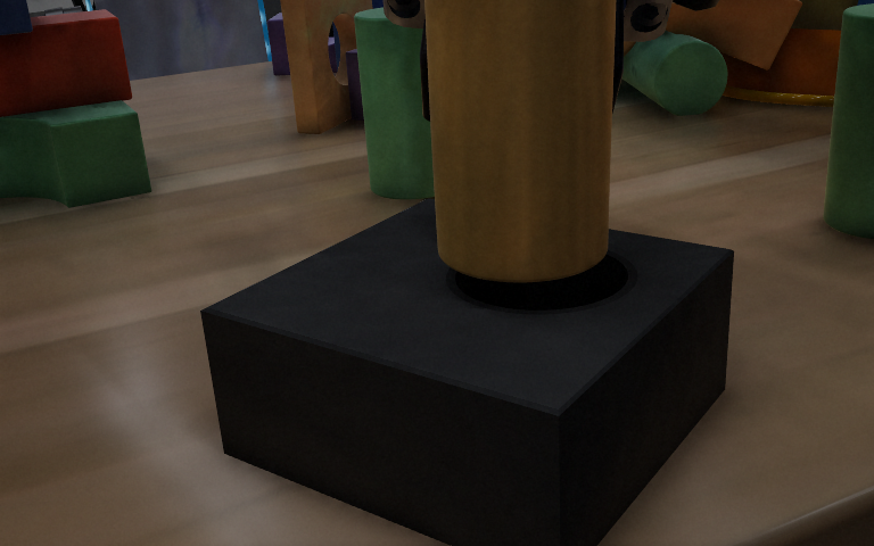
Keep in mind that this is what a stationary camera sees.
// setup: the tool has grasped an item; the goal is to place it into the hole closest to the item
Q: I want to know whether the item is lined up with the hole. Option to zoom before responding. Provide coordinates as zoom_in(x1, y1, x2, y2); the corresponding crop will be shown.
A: zoom_in(260, 0, 800, 540)
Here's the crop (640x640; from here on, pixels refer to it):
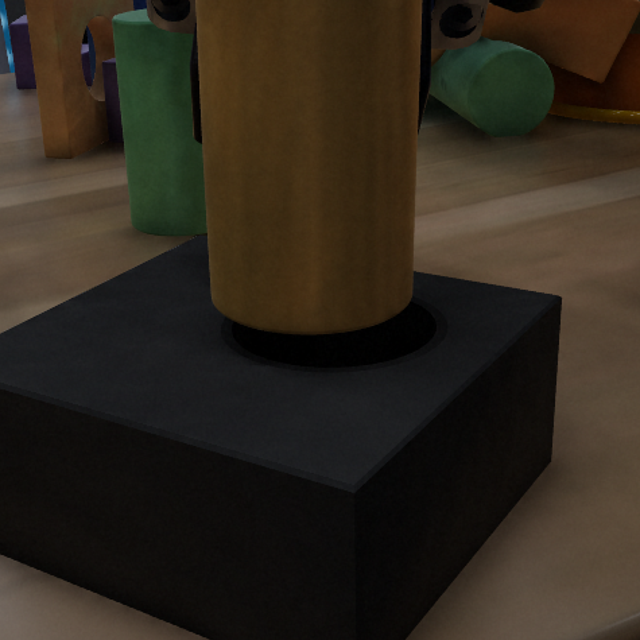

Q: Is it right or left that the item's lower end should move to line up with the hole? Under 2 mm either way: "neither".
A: Right

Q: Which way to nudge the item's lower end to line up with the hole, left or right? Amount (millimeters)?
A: Right, 4.0 mm

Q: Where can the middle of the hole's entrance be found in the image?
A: (333, 325)

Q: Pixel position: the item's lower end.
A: (311, 296)

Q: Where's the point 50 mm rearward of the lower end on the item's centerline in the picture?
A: (306, 27)

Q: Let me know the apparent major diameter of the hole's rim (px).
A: 204 px

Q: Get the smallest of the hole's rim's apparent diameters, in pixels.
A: 78 px

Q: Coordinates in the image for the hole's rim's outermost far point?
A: (331, 288)

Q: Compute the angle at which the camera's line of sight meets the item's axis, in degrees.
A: 68°

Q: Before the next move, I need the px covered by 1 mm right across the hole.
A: 5.2

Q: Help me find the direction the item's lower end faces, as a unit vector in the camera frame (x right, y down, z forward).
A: [0.05, 0.92, 0.40]

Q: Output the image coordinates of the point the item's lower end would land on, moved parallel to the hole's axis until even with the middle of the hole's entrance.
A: (312, 328)
